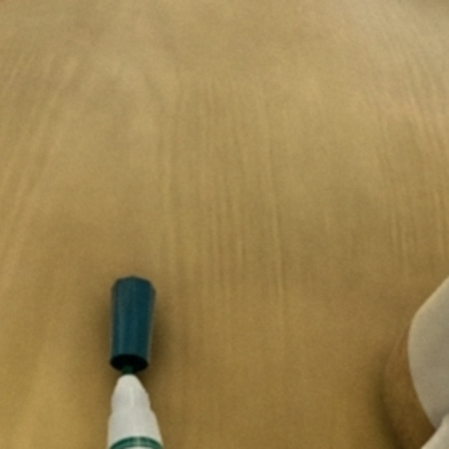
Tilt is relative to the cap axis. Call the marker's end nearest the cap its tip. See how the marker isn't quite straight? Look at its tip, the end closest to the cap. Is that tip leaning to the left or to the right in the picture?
Left
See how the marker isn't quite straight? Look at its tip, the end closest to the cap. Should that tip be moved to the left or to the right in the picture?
Right
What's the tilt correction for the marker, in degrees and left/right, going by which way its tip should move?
7° right
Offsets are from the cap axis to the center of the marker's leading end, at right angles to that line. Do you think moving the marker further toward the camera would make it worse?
Yes
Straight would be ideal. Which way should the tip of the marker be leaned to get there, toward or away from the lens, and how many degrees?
Toward the lens, 14°
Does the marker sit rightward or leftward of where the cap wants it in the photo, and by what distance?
Leftward, 1 mm
